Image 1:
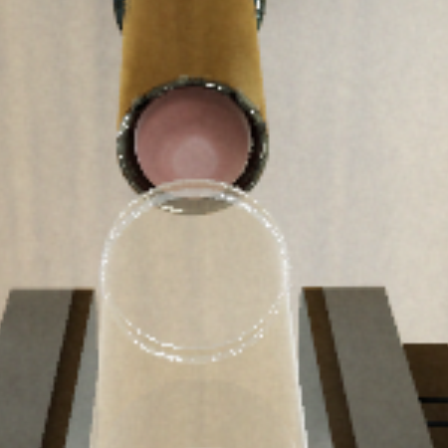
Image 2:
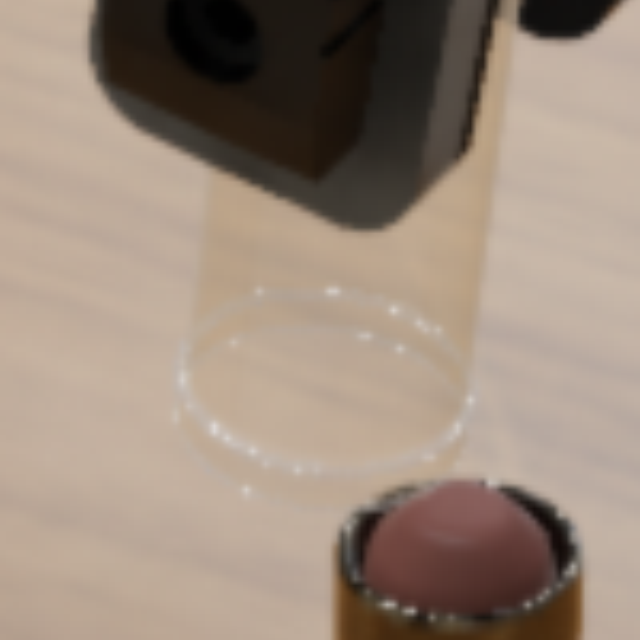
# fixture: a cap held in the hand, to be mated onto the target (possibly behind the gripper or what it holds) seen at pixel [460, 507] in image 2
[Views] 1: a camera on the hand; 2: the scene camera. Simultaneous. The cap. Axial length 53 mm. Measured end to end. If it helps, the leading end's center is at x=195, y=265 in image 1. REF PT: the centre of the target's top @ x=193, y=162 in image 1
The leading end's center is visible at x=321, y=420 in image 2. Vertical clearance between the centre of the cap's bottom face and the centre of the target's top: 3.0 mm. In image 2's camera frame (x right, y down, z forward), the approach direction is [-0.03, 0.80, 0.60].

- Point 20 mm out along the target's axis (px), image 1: x=195, y=263
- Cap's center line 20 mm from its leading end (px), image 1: x=196, y=357
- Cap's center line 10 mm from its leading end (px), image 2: x=337, y=288
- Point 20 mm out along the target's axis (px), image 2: x=466, y=233
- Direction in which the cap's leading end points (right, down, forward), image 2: [-0.11, 0.77, 0.63]
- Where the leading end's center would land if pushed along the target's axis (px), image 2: x=321, y=461
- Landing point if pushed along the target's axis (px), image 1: x=194, y=250
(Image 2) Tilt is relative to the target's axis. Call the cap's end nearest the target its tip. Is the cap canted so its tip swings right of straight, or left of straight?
Left
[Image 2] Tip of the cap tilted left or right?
Left
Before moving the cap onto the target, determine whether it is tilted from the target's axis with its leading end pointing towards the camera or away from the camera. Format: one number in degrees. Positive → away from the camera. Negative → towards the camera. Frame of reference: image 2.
2
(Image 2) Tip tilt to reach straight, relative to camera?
2° toward the camera.
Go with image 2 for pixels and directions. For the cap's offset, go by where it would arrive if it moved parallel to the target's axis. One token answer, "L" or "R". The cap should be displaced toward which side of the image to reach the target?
R
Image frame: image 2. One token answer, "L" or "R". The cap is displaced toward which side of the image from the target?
L
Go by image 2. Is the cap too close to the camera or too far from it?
Too far
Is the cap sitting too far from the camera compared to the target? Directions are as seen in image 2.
Yes
